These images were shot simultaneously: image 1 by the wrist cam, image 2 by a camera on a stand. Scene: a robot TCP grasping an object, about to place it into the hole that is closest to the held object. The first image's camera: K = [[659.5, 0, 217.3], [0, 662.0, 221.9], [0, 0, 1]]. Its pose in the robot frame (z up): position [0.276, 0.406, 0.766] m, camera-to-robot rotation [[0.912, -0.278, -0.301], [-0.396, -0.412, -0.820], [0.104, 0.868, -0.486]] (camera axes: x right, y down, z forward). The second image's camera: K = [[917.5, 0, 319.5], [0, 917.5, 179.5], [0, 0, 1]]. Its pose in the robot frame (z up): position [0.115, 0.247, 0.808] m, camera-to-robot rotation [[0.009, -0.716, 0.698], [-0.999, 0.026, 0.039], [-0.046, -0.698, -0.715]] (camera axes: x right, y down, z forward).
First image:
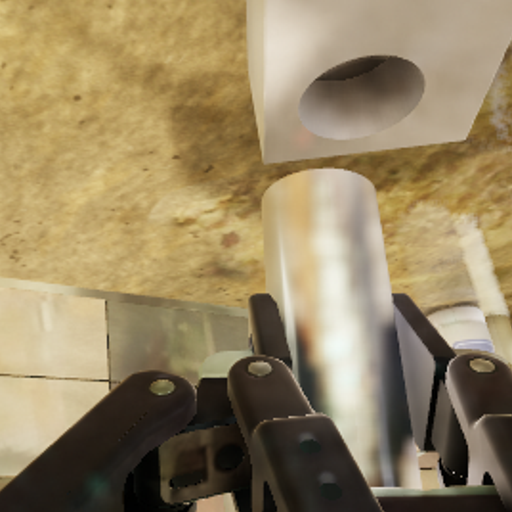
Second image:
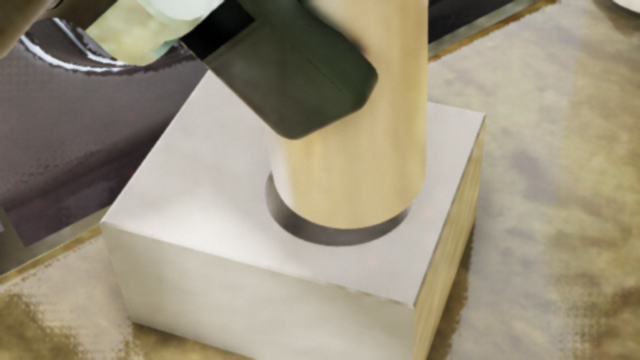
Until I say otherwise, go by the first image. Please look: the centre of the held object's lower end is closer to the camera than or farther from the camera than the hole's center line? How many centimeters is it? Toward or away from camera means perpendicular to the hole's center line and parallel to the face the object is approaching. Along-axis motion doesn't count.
farther, 0.48 cm
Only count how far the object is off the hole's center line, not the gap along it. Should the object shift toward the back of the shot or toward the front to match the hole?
Toward the front
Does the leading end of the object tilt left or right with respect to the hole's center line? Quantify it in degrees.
right, 5 degrees
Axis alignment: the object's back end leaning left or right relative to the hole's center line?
left
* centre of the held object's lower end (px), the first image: (317, 198)
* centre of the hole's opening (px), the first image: (361, 100)
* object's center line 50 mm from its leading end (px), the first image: (336, 378)
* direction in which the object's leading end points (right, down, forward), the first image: [-0.02, -0.88, 0.48]
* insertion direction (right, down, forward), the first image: [-0.10, -0.87, 0.49]
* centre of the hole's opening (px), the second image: (339, 188)
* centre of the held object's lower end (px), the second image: (349, 169)
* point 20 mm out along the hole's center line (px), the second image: (337, 126)
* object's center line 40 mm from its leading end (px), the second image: (339, 19)
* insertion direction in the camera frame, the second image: [0.05, 0.70, 0.72]
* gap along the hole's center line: 2.47 cm
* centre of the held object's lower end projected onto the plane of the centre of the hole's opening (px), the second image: (351, 246)
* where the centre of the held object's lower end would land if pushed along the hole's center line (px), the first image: (302, 126)
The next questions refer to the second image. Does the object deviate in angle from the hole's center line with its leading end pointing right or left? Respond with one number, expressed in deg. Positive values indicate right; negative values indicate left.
1
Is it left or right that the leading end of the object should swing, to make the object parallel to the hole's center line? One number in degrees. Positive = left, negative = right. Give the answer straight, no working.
1
